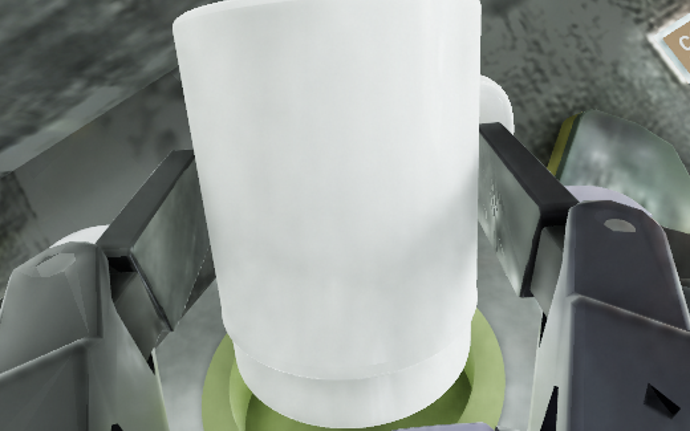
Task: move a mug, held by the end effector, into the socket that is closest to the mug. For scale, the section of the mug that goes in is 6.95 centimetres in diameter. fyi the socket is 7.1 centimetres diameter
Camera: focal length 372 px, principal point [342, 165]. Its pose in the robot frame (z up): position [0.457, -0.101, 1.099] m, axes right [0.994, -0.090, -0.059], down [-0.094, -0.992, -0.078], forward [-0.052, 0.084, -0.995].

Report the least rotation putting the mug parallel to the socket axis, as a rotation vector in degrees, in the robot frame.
[6, -1, 3]
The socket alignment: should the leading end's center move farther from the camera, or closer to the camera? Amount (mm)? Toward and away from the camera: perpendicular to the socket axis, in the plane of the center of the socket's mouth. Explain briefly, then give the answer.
Leading end at [351, 328], socket at [349, 347]
Gap along the axis ≈ 6.5 mm
Pushed straight in, it lands at [354, 344]
Its miss has a component of 1.8 px farther from the camera
Scale that way ≈ 2.63 px/mm
Offset = 1.8 / 2.63 = 0.7 mm
=> 0.7 mm closer
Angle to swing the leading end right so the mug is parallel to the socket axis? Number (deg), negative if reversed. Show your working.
Leading end at [351, 328]
50 mm back along its center line: [338, 165]
If it were straight, that would be at [325, 172]
The difference has a component of 14.9 px right
At about 3.88 px/mm, that's 14.9 / 3.88 = 3.8 mm
Its back end leans asin(3.8 / 50) = 4° that way, so its leading end points left
=> 4
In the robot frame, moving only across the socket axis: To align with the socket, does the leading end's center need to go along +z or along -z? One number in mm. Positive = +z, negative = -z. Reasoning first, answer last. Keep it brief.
Move right ≈ -1.8 mm, along [0.99, 0.08, -0.10]
Move farther from the camera ≈ -0.7 mm, along [-0.13, 0.41, -0.90]
z: -1.8 × -0.1 + -0.7 × -0.9 = 0.8 mm
=> 0.8
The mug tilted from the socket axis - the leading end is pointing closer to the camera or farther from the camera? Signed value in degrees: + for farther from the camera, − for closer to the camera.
-5
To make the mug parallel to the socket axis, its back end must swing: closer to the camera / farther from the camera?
Closer
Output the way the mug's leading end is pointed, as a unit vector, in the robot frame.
[-0.03, -0.95, -0.32]
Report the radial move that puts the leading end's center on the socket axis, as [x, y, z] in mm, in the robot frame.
[-1.6, -0.4, 0.8]
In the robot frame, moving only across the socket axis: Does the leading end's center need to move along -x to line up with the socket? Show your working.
Move right ≈ -1.8 mm, along [0.99, 0.08, -0.10]
Move farther from the camera ≈ -0.7 mm, along [-0.13, 0.41, -0.90]
x: -1.8 × 0.99 + -0.7 × -0.13 = -1.7 mm
=> Yes
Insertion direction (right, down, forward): [0.14, 0.93, 0.34]
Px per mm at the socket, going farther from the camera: 2.6
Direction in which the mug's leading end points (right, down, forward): [0.07, 0.97, 0.25]
